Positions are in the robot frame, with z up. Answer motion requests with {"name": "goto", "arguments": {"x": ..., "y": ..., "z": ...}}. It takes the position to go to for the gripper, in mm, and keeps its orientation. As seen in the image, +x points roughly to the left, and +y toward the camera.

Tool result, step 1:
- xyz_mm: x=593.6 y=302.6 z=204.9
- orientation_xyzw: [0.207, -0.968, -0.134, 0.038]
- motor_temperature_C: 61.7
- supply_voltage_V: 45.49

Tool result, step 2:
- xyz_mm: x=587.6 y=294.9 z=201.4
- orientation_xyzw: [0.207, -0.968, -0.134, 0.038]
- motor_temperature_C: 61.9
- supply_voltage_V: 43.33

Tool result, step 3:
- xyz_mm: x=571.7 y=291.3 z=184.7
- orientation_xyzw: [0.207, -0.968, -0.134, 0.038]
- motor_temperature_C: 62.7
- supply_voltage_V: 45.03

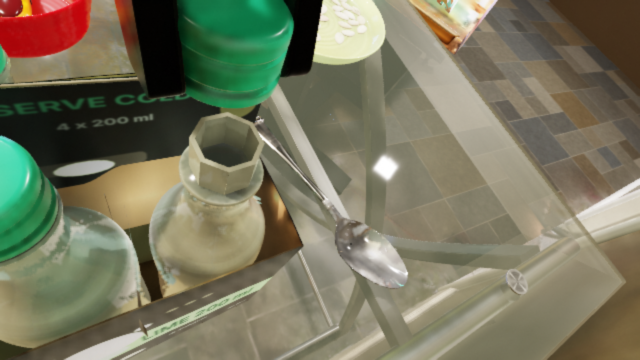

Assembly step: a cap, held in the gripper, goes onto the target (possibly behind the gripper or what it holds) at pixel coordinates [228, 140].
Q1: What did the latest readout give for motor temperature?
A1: 62.7 C

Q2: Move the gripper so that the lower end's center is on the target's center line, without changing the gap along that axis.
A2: {"name": "goto", "arguments": {"x": 568.3, "y": 296.4, "z": 184.7}}

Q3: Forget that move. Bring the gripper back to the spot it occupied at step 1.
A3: {"name": "goto", "arguments": {"x": 593.6, "y": 302.6, "z": 204.9}}
